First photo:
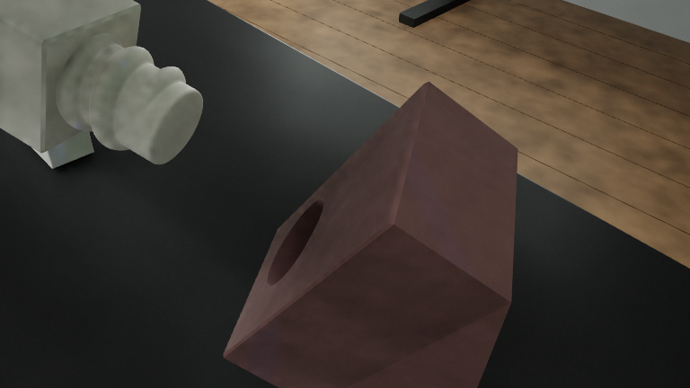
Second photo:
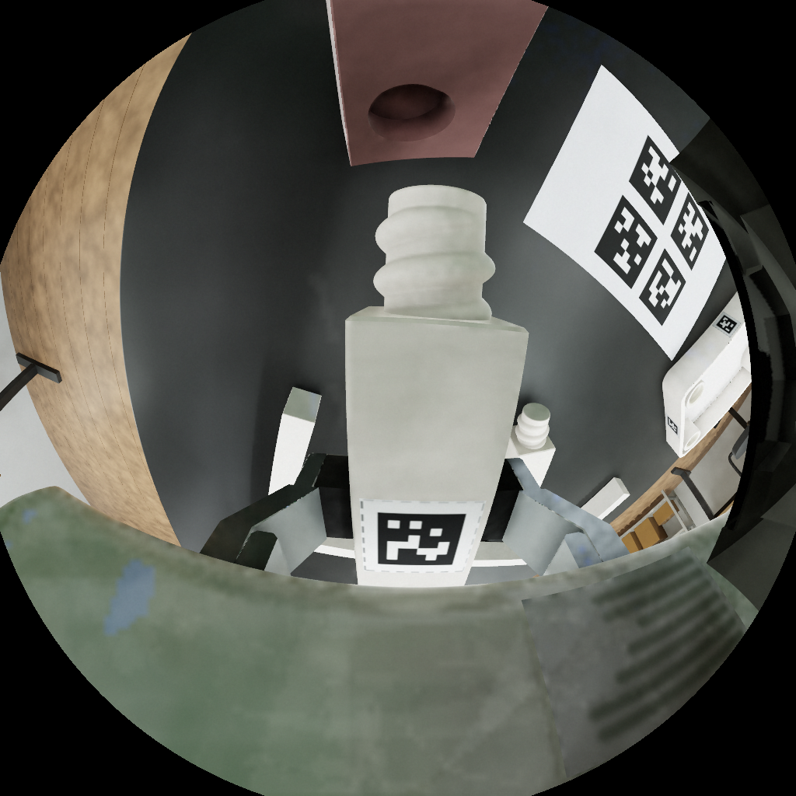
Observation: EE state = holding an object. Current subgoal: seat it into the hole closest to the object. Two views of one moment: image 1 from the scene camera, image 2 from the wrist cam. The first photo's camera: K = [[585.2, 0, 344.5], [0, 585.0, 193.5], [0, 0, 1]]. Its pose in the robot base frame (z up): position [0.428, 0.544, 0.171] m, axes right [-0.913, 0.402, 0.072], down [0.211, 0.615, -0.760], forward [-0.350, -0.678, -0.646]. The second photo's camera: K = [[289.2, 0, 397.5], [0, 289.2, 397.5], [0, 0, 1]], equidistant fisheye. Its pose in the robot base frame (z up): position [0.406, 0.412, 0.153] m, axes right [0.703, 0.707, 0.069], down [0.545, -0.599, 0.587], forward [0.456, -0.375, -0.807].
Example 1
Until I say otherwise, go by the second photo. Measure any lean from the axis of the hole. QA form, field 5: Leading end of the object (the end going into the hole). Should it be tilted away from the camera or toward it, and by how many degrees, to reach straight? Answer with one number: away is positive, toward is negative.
12.0°

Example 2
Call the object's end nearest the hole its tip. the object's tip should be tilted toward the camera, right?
no

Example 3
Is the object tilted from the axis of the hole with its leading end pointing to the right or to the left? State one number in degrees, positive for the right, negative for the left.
17.1

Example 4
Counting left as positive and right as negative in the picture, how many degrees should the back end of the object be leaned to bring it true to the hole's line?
-17.1°

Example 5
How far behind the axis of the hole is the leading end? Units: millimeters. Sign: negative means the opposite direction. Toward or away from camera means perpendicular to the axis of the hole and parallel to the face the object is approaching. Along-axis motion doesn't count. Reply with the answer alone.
-9

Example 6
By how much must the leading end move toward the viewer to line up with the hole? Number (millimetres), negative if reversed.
-9
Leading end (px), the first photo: [178, 128]
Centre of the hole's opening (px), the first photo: [295, 241]
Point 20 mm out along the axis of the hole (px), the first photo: [229, 200]
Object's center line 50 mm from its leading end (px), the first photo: [11, 30]
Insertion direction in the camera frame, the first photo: [0.81, 0.54, 0.25]
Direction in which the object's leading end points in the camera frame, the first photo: [0.86, 0.50, -0.10]
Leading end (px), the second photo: [437, 200]
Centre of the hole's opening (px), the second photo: [413, 113]
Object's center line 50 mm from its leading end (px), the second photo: [423, 419]
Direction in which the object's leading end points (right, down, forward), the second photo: [0.04, -0.93, -0.36]
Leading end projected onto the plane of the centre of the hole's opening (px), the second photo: [400, 95]
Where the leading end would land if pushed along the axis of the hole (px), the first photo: [314, 216]
